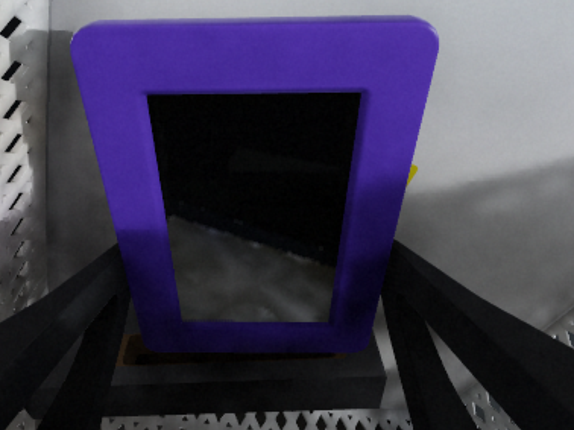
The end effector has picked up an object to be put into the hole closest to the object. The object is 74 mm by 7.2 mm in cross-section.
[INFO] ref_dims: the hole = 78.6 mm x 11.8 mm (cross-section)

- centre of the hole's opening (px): (228, 345)
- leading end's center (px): (255, 344)
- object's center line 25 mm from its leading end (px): (254, 294)
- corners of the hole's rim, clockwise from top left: (129, 335), (331, 326), (337, 357), (121, 365)
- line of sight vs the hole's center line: 31°

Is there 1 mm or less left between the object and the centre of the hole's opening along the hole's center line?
no
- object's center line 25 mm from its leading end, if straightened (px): (250, 297)
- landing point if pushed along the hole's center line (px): (257, 364)

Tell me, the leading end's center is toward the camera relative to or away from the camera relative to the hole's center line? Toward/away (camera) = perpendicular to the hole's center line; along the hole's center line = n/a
toward

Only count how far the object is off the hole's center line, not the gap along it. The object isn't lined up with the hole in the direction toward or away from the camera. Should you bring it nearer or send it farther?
Farther

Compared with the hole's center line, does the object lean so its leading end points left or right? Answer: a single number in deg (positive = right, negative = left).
-4

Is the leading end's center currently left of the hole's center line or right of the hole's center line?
right

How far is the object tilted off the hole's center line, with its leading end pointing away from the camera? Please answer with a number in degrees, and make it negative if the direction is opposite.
-2

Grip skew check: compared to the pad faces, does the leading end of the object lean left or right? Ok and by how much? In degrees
1° right
